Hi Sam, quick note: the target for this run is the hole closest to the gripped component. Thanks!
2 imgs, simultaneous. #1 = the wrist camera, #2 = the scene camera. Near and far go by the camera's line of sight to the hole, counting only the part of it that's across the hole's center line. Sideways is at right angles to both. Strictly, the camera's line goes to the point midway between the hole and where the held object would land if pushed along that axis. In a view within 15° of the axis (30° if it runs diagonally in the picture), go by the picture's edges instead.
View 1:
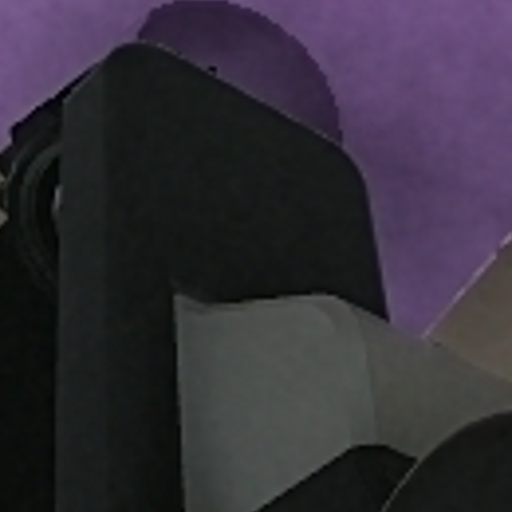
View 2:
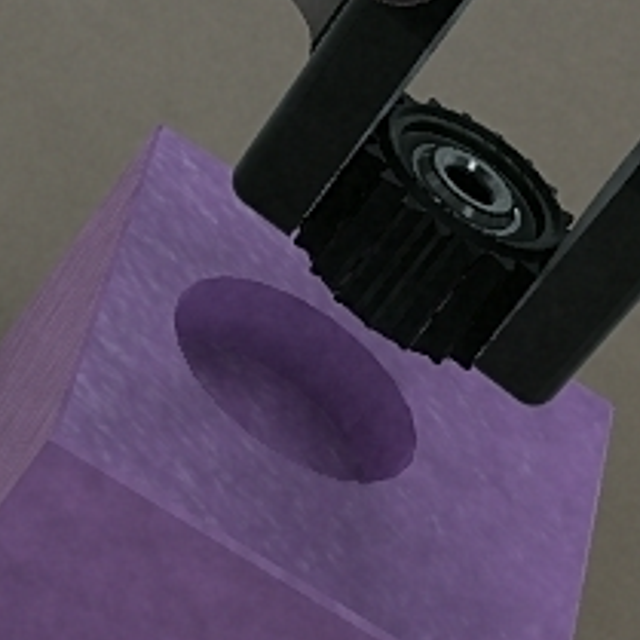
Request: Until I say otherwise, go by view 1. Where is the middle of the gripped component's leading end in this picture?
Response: (171, 170)
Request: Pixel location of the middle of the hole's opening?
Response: (215, 124)
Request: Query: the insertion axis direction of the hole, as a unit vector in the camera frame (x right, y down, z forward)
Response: [0.37, -0.43, 0.82]
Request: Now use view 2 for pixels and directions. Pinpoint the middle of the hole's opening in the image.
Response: (296, 378)
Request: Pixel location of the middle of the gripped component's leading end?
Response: (393, 283)
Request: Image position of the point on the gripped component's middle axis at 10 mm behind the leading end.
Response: (465, 189)
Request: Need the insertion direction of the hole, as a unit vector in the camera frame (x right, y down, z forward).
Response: [-0.53, 0.72, 0.45]
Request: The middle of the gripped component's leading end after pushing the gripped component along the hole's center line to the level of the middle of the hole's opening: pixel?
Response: (312, 390)
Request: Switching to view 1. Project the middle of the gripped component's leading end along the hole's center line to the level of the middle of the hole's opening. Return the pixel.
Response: (226, 112)
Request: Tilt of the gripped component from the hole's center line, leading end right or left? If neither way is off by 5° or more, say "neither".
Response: neither
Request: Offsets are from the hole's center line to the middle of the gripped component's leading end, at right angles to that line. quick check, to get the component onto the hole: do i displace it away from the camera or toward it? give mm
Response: away from the camera, 2 mm
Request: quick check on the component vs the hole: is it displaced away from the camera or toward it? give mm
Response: toward the camera, 2 mm
